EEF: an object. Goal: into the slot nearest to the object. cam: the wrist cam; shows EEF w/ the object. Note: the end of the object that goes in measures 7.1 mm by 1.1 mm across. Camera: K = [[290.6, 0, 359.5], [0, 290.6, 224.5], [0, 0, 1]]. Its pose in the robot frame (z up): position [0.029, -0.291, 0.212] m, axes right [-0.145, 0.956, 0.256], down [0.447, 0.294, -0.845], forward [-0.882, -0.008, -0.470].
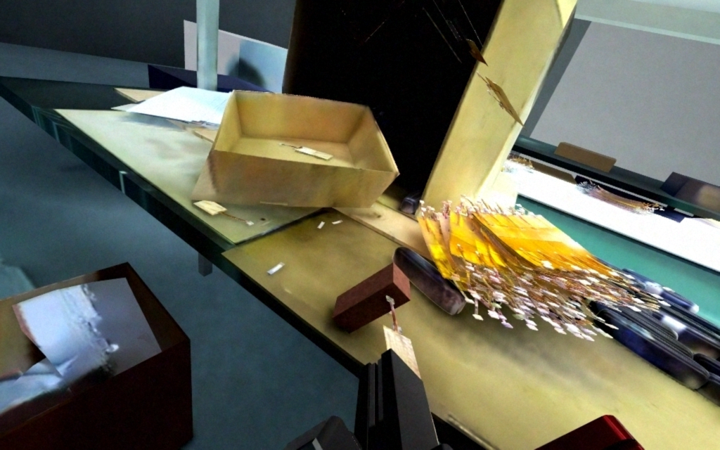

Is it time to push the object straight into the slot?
Not yet. Swing the object's tail end 8° left and 7° away from the camera, pivoting on its leading end. Twist it 15° clockwise, as seen from its tail end. Shift the object 2.9 mm away from the camera. Then push it straight in.

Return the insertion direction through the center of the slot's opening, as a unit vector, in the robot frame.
[-1.00, -0.05, 0.00]

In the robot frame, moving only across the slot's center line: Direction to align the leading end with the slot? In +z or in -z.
-z

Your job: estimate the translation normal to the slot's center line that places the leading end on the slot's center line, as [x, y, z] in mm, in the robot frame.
[0.0, 0.4, -2.9]

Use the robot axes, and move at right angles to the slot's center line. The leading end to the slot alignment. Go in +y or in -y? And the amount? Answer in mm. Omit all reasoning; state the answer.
+y, 0.4 mm

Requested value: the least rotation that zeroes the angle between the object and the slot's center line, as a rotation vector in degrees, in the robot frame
[0, 9, -6]

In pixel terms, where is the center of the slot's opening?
[389, 299]

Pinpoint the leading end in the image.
[389, 297]

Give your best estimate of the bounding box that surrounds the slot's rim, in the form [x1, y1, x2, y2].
[383, 294, 394, 304]

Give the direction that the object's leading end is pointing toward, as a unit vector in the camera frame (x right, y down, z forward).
[-0.03, -0.35, 0.94]

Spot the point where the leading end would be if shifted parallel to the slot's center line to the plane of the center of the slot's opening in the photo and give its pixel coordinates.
[389, 296]

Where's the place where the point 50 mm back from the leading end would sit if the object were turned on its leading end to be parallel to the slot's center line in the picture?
[388, 349]
